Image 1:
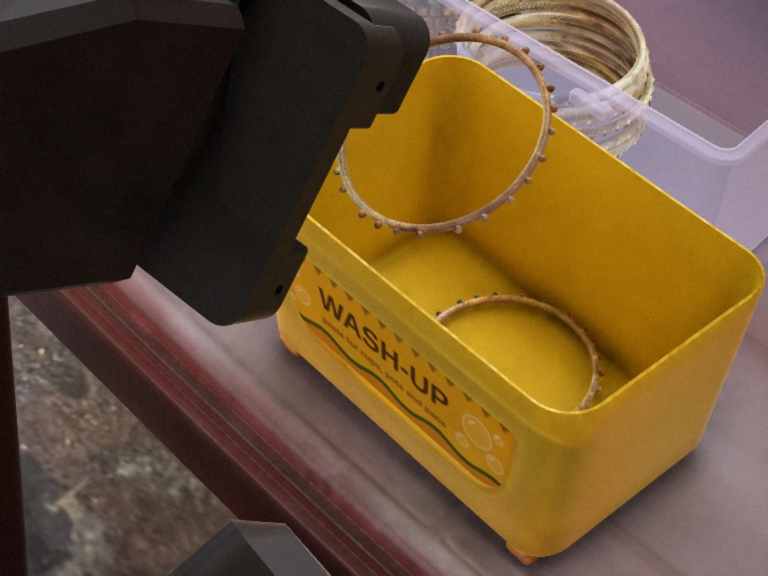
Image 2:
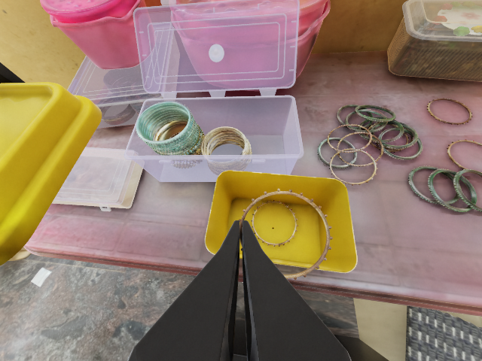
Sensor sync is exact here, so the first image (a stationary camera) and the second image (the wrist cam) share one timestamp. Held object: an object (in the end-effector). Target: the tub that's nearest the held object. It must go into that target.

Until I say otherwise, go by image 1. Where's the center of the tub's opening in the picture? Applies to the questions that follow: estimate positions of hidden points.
(503, 217)

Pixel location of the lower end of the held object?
(444, 133)

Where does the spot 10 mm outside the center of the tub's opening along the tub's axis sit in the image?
(506, 189)

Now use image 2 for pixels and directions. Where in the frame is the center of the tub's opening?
(277, 213)

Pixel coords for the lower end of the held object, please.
(282, 234)

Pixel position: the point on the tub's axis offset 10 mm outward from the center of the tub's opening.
(278, 210)

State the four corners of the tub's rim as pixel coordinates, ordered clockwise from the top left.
(220, 170), (344, 180), (357, 273), (202, 251)

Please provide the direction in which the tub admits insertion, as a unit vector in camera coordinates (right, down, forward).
[0.09, 0.44, 0.89]

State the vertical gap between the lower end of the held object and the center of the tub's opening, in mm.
42.7 mm

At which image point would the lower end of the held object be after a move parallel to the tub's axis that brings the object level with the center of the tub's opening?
(275, 242)

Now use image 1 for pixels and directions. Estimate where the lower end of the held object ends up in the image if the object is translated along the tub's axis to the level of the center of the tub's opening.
(435, 258)

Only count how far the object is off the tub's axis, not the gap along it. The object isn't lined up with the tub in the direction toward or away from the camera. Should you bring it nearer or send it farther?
Farther

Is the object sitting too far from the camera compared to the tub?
No

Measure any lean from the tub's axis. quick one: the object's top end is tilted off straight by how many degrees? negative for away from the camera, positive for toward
+20.2°

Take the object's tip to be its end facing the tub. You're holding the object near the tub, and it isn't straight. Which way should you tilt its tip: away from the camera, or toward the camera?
toward

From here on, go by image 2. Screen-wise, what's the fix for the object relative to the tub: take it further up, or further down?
Take it further up on the screen.

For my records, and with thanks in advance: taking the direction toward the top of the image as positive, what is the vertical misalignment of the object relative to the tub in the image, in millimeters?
-24.5 mm
